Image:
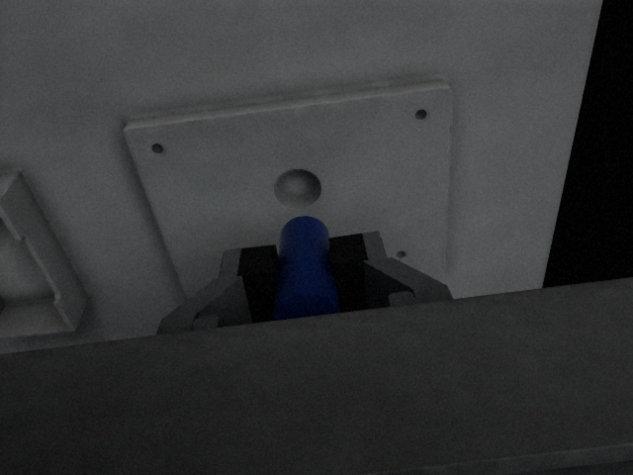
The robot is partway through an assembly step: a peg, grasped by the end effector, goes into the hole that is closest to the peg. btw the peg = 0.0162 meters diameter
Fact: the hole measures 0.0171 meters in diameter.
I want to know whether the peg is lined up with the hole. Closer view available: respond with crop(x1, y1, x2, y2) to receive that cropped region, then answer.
crop(170, 120, 480, 430)
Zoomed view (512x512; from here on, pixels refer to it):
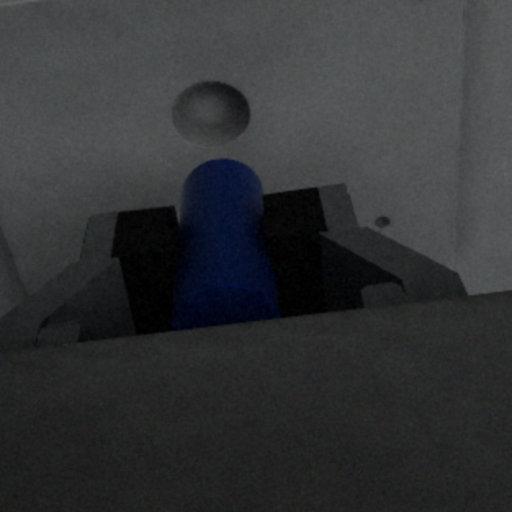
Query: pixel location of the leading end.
(222, 196)
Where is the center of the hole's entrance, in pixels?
(210, 115)
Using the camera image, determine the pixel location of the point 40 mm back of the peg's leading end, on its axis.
(225, 300)
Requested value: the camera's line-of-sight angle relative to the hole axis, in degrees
33.2°
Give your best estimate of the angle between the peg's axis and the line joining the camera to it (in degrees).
24.0°
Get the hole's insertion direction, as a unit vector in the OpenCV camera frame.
[-0.05, -0.62, 0.78]
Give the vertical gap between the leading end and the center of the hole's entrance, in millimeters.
29 mm
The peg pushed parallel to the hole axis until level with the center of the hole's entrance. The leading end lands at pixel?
(218, 116)
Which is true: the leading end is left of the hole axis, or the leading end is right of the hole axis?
Right
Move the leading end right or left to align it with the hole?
Left
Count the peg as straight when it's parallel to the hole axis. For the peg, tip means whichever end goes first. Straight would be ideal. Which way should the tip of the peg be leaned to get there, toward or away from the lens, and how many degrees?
Toward the lens, 14.6°
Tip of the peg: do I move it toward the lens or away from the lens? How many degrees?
Toward the lens, 14.6°
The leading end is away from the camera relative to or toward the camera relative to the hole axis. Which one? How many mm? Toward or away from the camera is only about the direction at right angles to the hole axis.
0 mm
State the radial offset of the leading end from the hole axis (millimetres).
2 mm
